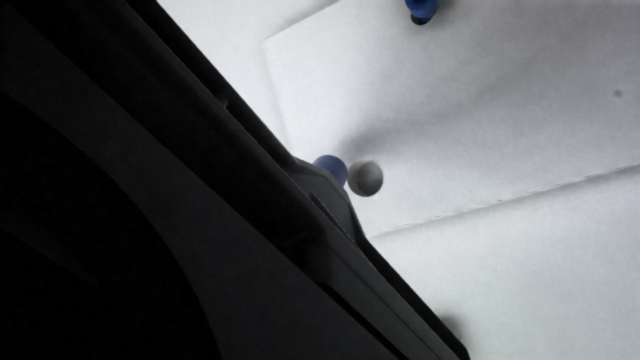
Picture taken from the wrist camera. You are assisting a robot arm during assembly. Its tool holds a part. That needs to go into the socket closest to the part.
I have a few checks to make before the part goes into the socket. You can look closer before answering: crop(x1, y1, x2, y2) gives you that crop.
crop(250, 90, 400, 240)
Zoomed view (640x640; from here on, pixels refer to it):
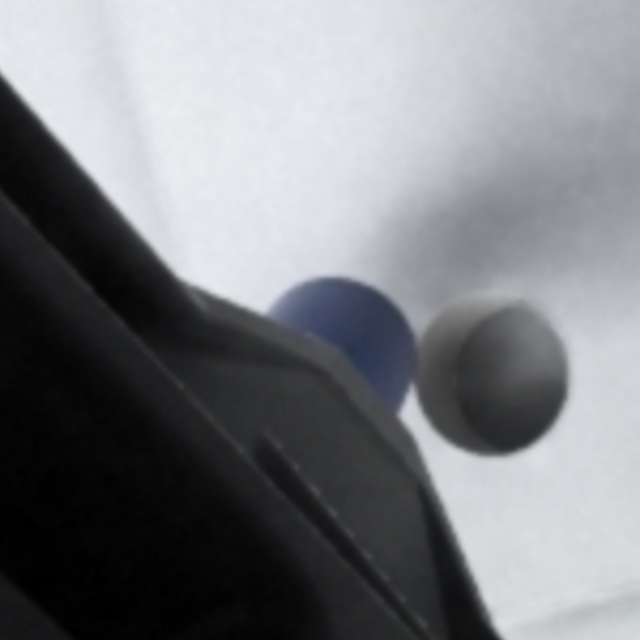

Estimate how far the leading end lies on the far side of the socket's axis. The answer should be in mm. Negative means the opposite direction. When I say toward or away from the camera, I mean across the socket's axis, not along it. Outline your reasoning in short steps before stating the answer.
Leading end at [336, 352], socket at [489, 373]
Gap along the axis ≈ 14.6 mm
Pushed straight in, it lands at [388, 357]
Its miss has a component of 102.2 px away from the camera
Scale that way ≈ 9.09 px/mm
Offset = 102.2 / 9.09 = 11.2 mm
So: 11.2

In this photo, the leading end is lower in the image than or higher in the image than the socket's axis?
Higher

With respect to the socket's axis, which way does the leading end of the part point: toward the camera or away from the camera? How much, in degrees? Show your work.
Leading end at [336, 352]
10 mm back along its center line: [317, 383]
If it were straight, that would be at [295, 348]
The difference has a component of 21.2 px toward the camera
At about 9.97 px/mm, that's 21.2 / 9.97 = 2.1 mm
Its back end leans asin(2.1 / 10) = 12° that way, so its leading end points away from the camera
So: Away, 12°

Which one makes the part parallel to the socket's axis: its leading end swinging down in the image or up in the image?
Down

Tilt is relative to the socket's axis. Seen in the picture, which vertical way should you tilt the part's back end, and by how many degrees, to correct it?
Up, 18°
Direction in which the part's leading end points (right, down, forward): [0.20, -0.30, 0.93]
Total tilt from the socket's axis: 22°
